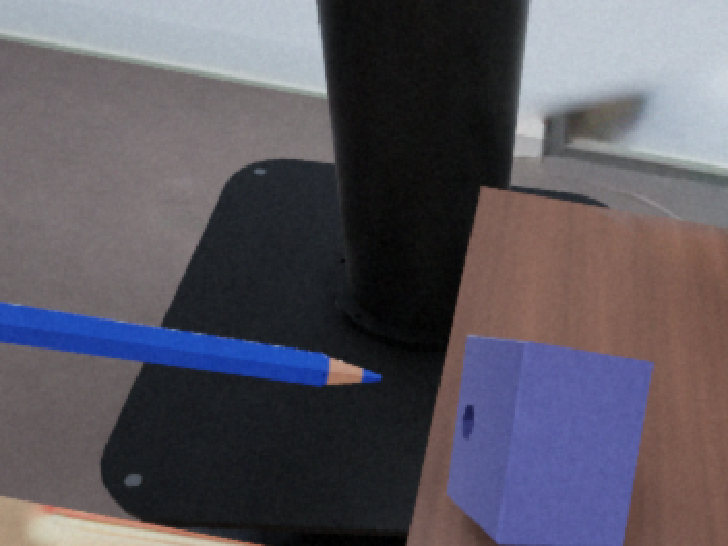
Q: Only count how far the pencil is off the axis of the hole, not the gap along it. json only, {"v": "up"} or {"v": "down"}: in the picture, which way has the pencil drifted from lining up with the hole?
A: {"v": "up"}

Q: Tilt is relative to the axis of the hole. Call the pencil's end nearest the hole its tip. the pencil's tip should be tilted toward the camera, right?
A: yes

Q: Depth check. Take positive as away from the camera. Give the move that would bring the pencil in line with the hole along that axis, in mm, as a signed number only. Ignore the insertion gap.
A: -7
